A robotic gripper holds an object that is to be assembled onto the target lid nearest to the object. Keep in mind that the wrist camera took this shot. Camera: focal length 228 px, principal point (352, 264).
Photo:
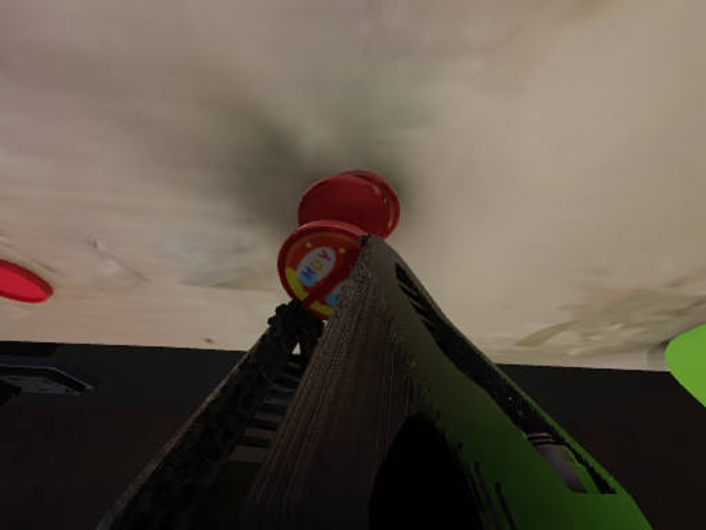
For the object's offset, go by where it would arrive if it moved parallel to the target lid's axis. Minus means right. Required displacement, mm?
-2.0 mm
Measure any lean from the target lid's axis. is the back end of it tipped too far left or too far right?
left
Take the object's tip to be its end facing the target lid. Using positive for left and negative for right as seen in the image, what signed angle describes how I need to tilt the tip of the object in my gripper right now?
12.6°
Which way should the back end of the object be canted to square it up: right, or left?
It should be canted right.
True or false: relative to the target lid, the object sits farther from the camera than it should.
True
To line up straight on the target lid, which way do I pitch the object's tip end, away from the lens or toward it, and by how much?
Toward the lens, 11.4°
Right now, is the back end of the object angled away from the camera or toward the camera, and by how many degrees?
Toward the camera, 11.4 degrees
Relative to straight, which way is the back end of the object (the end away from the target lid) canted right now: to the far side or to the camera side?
Camera side
